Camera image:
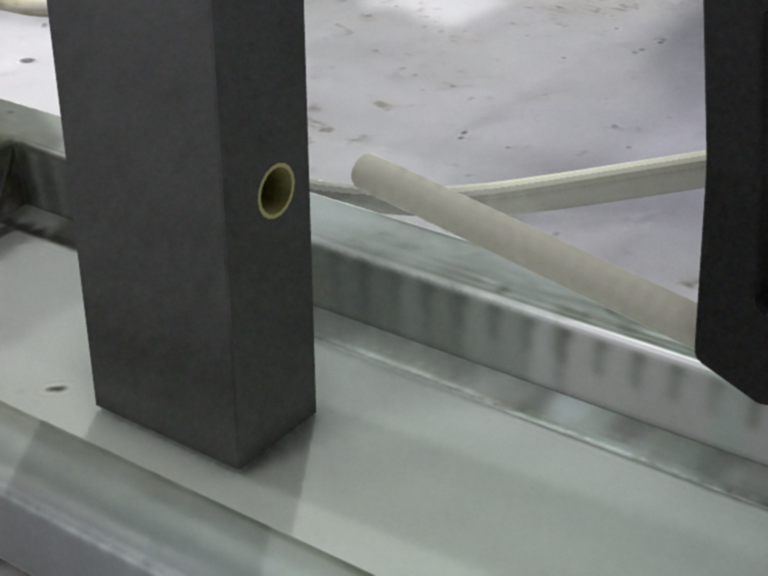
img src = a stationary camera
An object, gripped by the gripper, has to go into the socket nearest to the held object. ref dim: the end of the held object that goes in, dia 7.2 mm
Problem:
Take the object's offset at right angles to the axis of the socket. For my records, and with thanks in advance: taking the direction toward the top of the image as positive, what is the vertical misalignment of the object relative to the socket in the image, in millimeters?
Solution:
+8.8 mm
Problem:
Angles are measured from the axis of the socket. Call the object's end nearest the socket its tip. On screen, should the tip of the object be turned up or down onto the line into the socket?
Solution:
down
